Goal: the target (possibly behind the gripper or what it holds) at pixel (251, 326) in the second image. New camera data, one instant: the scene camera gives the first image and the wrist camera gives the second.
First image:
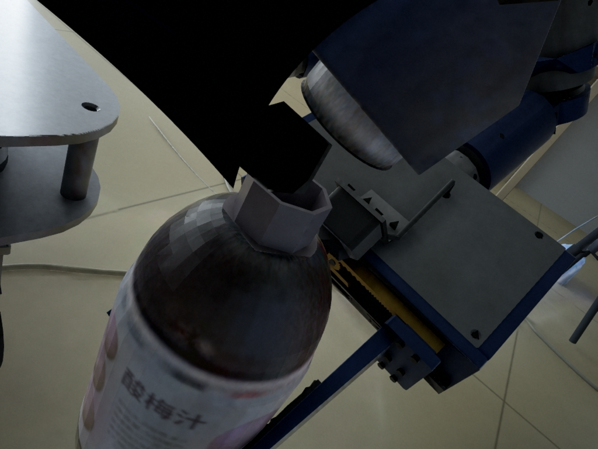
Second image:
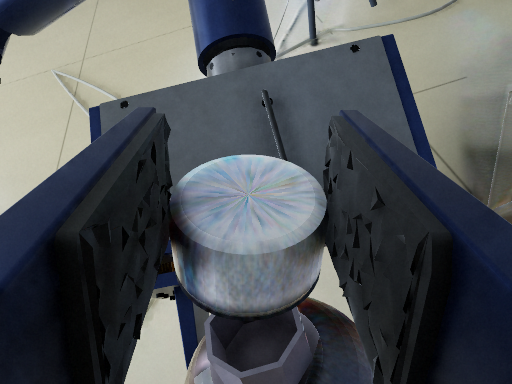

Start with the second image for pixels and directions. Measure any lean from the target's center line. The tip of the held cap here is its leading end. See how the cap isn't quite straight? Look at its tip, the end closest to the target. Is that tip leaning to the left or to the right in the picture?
Left
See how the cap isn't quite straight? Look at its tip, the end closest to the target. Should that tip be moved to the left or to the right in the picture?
Right
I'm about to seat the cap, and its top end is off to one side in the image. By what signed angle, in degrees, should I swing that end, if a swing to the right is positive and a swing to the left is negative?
-14.1°
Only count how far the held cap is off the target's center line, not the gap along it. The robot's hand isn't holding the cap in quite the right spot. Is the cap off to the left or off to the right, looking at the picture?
It's off to the right.
